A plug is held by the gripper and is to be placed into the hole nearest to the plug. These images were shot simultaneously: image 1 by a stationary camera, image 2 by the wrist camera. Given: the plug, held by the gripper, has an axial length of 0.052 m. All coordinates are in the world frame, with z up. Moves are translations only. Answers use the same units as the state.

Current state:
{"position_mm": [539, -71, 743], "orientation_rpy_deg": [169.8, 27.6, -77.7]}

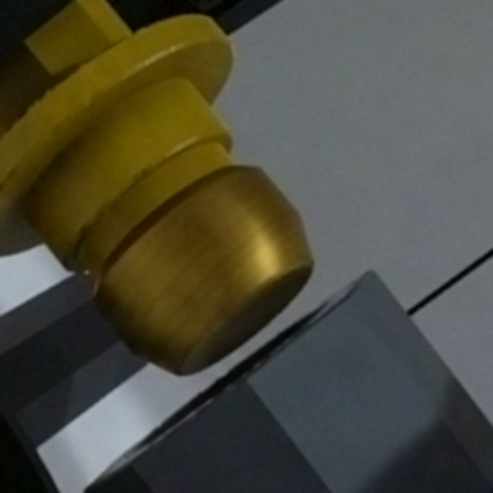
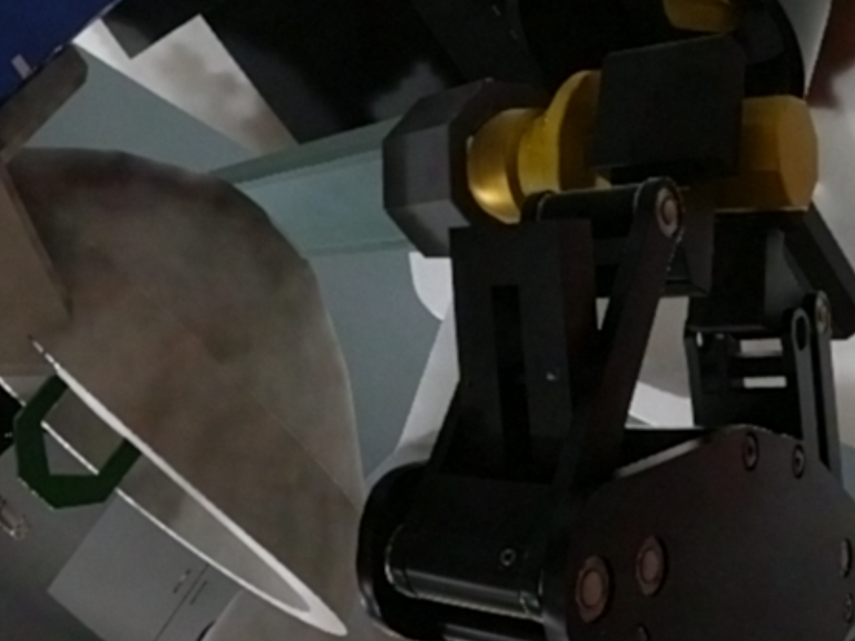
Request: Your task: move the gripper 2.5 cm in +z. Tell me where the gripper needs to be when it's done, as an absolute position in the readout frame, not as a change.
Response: [539, -71, 768]
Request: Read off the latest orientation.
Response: [169.8, 27.6, -77.7]
